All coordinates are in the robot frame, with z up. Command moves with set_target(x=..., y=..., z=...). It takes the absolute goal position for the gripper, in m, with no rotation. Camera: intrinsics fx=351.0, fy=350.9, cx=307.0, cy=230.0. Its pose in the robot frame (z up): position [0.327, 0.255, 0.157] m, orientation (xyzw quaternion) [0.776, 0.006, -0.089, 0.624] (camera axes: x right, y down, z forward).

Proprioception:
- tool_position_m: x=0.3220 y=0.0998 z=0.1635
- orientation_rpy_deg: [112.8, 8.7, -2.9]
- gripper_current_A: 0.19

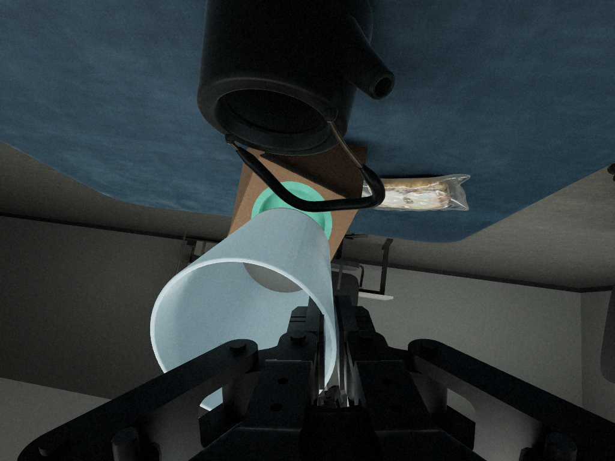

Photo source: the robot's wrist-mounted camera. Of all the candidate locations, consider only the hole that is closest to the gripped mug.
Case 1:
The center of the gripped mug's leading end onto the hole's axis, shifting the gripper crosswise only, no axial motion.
set_target(x=0.3078, y=0.0965, z=0.1693)
